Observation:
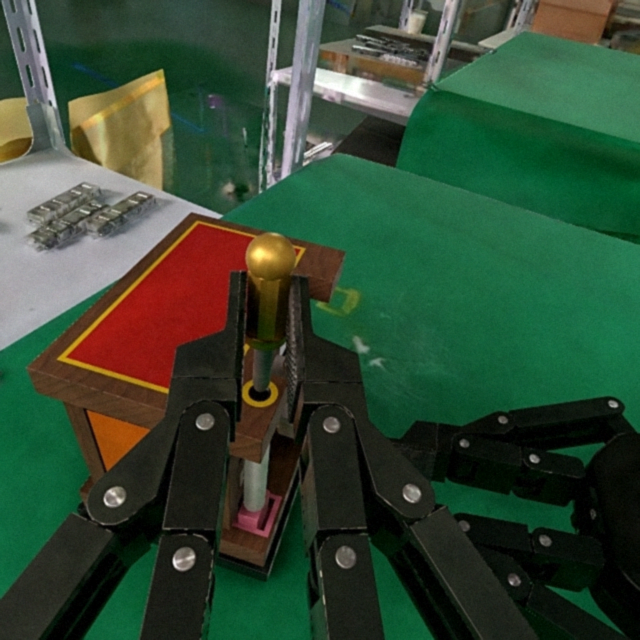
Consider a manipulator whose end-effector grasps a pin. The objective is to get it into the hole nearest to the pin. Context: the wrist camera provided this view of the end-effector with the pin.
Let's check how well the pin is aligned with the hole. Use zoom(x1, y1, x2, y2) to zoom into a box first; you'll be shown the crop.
zoom(200, 330, 300, 430)
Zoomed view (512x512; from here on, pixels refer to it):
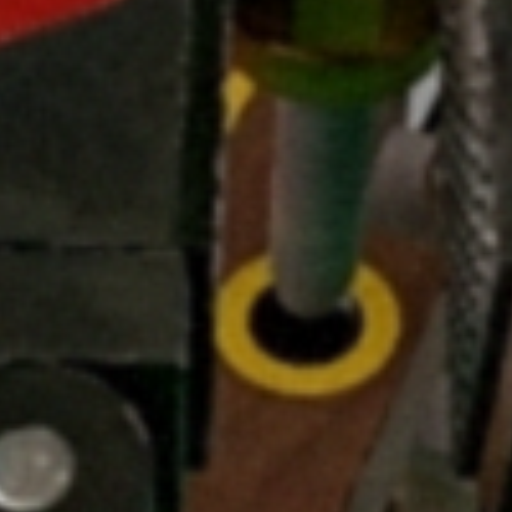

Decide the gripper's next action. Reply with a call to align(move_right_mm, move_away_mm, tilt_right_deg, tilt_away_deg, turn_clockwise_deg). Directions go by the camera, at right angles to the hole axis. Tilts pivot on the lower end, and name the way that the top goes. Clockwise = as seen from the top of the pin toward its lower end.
align(-0.2, 2.5, -1, -2, 0)

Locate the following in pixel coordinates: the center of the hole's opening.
x=306, y=319

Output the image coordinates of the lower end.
x=310, y=297

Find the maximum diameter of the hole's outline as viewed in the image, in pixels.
103 px

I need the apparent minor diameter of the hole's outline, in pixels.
80 px

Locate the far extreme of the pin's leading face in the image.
x=312, y=270

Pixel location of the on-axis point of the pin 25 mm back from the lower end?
x=332, y=20

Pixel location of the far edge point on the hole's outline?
x=309, y=279

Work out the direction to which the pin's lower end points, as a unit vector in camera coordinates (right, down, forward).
[-0.13, 0.77, 0.62]

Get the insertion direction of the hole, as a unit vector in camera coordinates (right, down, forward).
[-0.12, 0.75, 0.66]

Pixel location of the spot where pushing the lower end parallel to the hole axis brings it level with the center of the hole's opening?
x=307, y=348
